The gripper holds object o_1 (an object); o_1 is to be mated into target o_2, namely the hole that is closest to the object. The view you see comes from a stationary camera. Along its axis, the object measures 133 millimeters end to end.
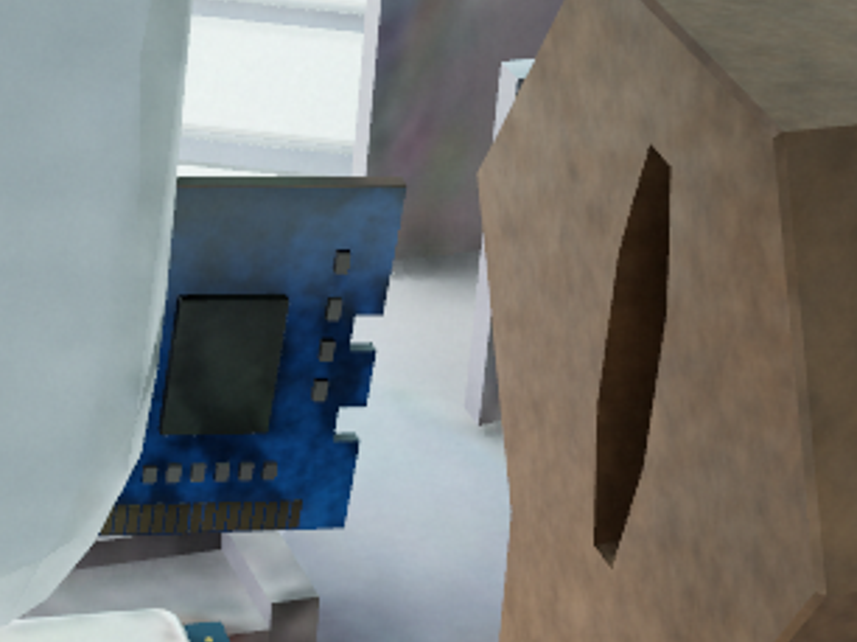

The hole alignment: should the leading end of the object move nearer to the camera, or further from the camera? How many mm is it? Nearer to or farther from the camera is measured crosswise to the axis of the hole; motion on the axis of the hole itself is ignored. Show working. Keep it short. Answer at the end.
Leading end at [372, 357], hole at [630, 363]
Gap along the axis ≈ 19.5 mm
Pushed straight in, it lands at [606, 329]
Its miss has a component of 20.3 px further from the camera
Scale that way ≈ 5.28 px/mm
Offset = 20.3 / 5.28 = 3.8 mm
Final answer: 3.8 mm nearer
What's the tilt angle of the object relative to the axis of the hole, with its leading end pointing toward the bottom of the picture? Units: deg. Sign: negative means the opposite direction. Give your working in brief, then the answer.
Leading end at [372, 357]
10 mm back along its center line: [246, 359]
If it were straight, that would be at [247, 372]
The difference has a component of 12.9 px toward the top of the picture
At about 13.4 px/mm, that's 12.9 / 13.4 = 1.0 mm
Its tail end leans asin(1.0 / 10) = 6° that way, so its leading end points toward the bottom of the picture
Final answer: 6
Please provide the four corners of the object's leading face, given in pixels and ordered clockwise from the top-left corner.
[401, 179], [406, 187], [345, 526], [340, 517]
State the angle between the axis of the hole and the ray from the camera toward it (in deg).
66
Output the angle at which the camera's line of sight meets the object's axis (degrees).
70
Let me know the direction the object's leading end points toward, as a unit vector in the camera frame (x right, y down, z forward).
[0.94, -0.03, 0.34]
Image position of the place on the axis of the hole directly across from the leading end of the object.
[394, 392]
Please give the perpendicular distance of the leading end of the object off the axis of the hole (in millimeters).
4.8
